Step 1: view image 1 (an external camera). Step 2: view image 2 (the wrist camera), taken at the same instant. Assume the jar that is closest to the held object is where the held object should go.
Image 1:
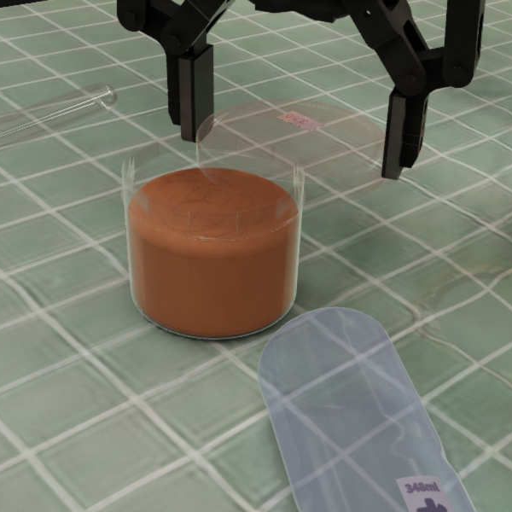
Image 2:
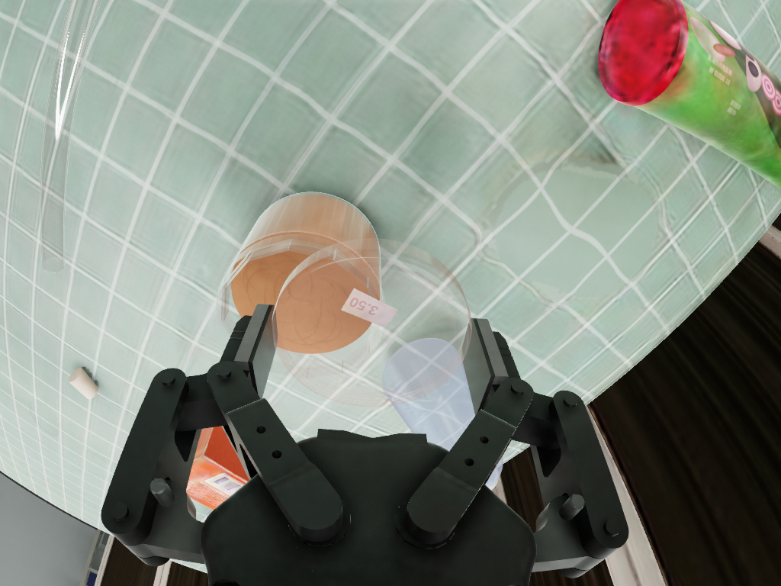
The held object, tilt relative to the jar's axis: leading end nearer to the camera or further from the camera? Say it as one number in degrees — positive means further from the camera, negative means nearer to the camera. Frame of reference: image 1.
-1
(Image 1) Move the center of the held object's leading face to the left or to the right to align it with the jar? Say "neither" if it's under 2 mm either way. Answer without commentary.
left
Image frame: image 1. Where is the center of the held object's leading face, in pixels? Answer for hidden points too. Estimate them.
(293, 159)
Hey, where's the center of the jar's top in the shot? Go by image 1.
(215, 169)
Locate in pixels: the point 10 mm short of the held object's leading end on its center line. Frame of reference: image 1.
(294, 138)
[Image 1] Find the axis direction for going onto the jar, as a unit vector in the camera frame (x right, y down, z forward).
[-0.12, 0.79, 0.60]
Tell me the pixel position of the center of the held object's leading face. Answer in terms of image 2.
(371, 326)
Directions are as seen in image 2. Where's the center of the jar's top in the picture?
(298, 322)
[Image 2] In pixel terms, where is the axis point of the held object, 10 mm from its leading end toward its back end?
(371, 341)
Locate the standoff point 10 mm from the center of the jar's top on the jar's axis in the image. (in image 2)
(294, 336)
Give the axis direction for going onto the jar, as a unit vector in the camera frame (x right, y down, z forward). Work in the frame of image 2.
[-0.04, -0.55, 0.83]
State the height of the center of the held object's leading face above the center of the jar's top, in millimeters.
8.9 mm
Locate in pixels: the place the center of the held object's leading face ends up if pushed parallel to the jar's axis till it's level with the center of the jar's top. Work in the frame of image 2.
(371, 314)
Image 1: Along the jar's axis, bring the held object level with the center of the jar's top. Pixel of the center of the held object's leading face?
(292, 177)
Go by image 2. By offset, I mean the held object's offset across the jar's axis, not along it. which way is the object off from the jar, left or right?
right
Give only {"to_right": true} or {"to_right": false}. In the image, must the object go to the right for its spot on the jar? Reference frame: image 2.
{"to_right": false}
